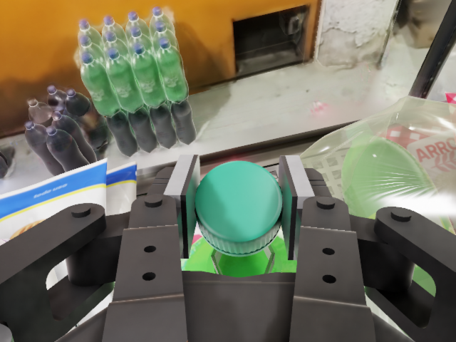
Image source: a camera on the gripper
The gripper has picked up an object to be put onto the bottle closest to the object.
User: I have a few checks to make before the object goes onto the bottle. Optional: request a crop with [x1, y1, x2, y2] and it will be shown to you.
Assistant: [160, 80, 350, 270]
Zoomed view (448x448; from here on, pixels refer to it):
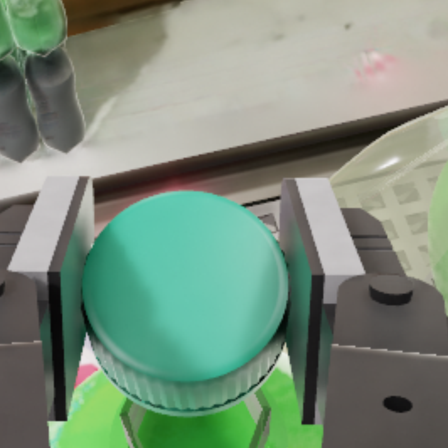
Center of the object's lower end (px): (187, 319)
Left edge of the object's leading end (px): (88, 327)
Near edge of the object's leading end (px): (196, 416)
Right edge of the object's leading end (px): (286, 310)
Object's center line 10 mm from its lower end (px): (185, 296)
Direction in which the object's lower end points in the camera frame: [0.05, 0.44, 0.90]
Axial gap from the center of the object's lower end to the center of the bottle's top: 2.12 cm
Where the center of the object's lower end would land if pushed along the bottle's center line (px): (192, 372)

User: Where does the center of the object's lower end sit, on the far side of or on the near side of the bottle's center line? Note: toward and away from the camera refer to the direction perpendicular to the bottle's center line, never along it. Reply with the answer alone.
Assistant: Far side

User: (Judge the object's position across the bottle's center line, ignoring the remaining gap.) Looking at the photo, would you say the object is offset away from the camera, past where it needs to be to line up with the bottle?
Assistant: Yes

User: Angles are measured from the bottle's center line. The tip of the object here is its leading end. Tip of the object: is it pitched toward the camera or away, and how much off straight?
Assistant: Away, 6°
